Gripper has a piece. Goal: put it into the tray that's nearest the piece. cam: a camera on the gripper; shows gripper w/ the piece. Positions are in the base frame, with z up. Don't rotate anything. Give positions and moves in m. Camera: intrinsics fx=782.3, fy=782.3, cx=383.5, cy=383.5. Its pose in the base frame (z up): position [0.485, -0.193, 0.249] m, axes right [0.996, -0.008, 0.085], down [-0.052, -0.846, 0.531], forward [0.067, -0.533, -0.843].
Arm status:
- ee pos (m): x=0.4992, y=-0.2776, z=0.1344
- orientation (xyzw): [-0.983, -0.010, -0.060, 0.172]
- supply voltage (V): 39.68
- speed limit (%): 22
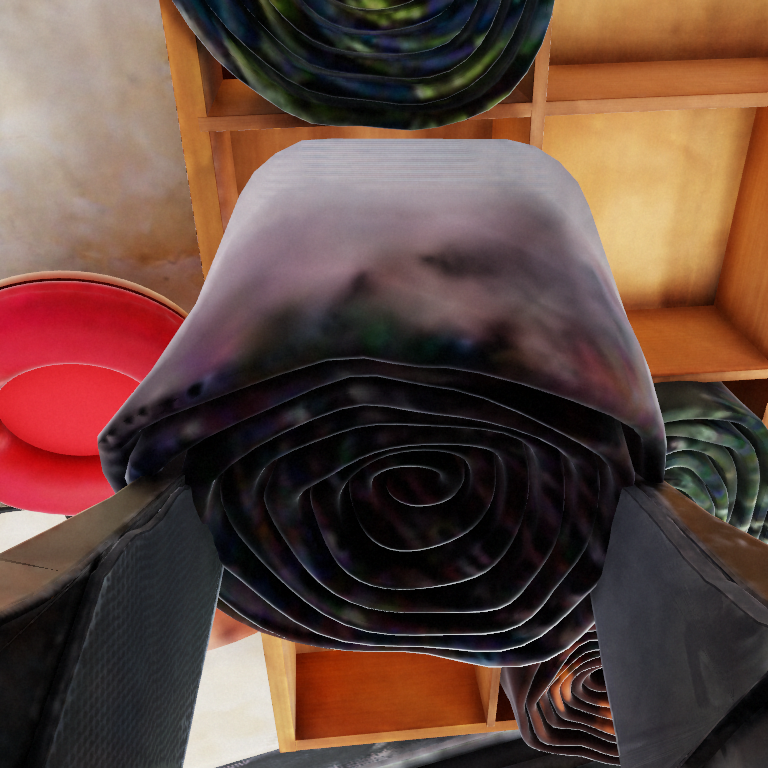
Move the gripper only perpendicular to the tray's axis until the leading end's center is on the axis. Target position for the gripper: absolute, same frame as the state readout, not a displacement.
x=0.4946, y=-0.2852, z=0.1344
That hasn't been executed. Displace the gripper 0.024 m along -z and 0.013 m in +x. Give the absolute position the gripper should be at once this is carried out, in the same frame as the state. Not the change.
x=0.5122, y=-0.2776, z=0.1104
